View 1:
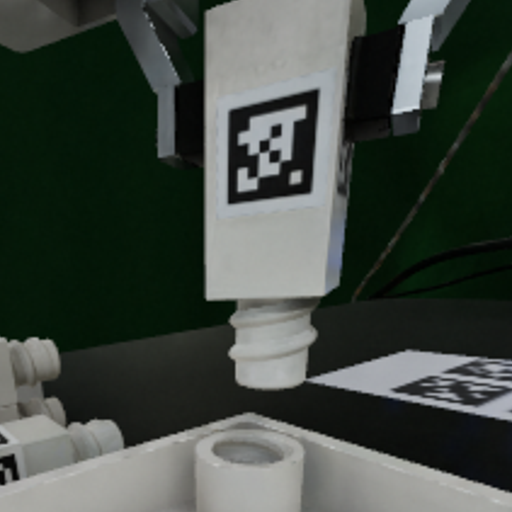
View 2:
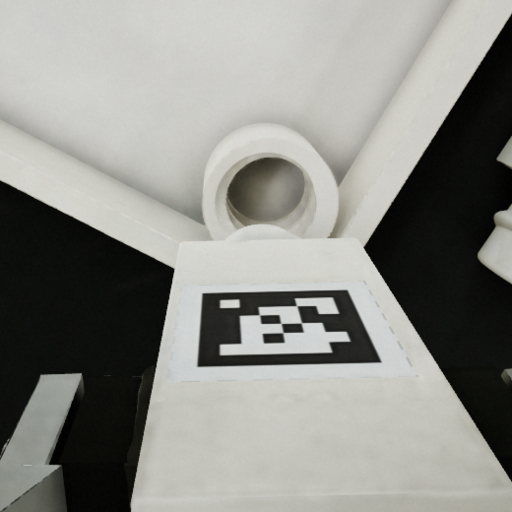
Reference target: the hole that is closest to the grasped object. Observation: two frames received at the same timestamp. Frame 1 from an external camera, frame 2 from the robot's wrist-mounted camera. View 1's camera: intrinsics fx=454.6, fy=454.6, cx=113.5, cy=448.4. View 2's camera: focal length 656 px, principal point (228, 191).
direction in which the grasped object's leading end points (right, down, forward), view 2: [-0.01, -0.25, 0.97]
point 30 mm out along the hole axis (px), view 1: (252, 350)
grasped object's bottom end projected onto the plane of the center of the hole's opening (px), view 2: (255, 239)
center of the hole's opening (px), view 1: (250, 448)
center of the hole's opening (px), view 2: (267, 202)
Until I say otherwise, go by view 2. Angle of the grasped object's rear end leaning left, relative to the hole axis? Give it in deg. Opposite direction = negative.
0
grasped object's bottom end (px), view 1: (269, 381)
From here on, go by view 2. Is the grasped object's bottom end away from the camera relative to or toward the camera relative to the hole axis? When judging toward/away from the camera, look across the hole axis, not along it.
away
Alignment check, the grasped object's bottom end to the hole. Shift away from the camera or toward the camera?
toward
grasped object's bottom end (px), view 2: (260, 267)
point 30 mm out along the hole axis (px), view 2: (279, 243)
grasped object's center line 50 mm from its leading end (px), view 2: (282, 399)
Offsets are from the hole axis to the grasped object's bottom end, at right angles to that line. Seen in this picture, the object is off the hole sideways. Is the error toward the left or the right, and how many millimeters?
Toward the left, 4.7 mm
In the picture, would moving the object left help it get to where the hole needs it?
No
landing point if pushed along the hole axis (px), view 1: (266, 439)
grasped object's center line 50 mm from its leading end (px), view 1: (279, 195)
